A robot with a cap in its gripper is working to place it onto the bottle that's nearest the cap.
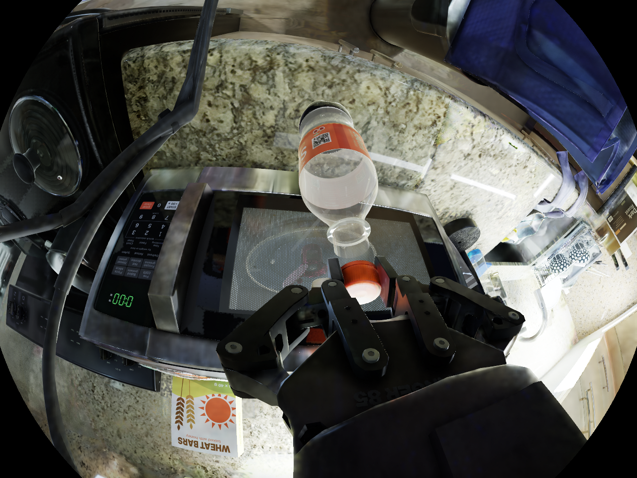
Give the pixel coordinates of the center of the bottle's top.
(349, 233)

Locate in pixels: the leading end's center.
(357, 274)

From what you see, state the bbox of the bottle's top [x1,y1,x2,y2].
[326, 219, 370, 246]

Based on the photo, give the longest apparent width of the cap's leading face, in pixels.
42

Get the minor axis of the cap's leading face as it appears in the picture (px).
26

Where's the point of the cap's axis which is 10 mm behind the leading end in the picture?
(359, 285)

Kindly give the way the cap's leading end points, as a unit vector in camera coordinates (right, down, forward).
[-0.01, -0.67, 0.74]

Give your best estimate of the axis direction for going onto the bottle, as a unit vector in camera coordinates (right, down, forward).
[-0.08, -0.80, 0.60]

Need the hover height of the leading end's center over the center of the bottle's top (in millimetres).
29.2

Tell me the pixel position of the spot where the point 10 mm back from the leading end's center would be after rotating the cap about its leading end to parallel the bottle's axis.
(359, 287)

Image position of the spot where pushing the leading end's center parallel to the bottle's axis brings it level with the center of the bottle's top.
(351, 240)

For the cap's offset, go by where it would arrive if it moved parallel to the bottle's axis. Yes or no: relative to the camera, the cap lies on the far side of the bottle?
Yes

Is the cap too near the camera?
No

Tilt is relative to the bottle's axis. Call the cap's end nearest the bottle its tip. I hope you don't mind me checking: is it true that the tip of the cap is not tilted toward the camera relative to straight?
Yes

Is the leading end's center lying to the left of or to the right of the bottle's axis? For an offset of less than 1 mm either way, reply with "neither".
neither
